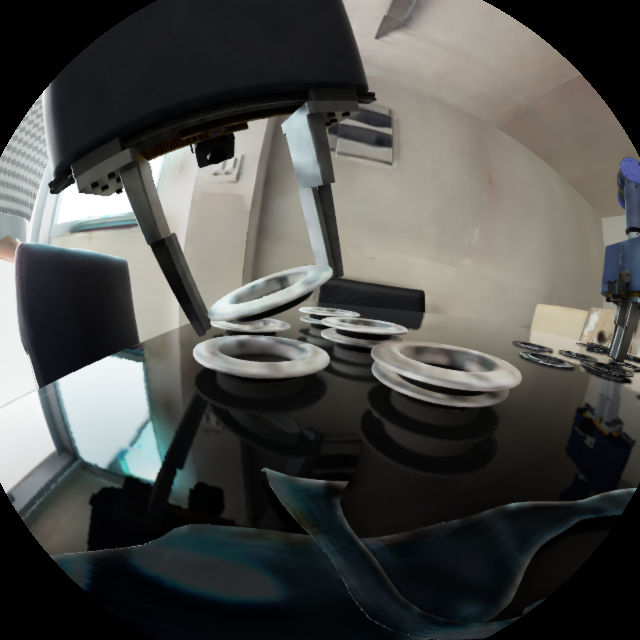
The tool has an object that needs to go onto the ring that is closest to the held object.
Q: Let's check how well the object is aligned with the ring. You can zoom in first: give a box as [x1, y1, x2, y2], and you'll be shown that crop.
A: [120, 190, 410, 480]
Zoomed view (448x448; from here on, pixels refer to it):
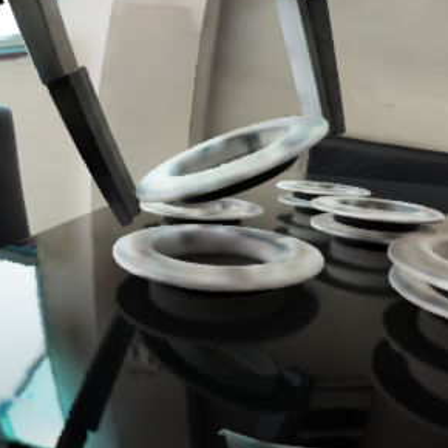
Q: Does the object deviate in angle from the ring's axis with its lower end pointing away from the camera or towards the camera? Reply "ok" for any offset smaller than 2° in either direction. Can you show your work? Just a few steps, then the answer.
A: If it were straight, the object would be seen about 86° from end-on
It's seen about 75° from end-on
Its top leans 86 - 75 = 11° towards the camera, so its lower end points away from the camera
Final answer: Away
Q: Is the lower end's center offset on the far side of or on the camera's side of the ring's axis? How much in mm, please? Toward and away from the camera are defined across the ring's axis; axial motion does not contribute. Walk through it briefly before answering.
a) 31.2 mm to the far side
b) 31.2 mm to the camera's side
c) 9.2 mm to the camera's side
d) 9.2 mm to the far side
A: Lower end at x=237, y=173, ring at x=219, y=243
Gap along the axis ≈ 21.6 mm
Pushed straight on, it lands at x=232, y=237
Its miss has a component of 6.8 px away from the camera
Scale that way ≈ 0.74 px/mm
Offset = 6.8 / 0.74 = 9.2 mm
Final answer: d
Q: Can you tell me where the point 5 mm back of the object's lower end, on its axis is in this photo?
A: x=232, y=159
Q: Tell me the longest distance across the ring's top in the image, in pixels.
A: 204 px
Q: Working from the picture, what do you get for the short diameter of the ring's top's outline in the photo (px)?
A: 54 px
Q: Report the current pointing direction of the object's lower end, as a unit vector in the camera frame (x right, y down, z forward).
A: [0.28, 0.88, 0.38]
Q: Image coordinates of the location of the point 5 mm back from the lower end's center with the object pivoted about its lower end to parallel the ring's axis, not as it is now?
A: x=238, y=157
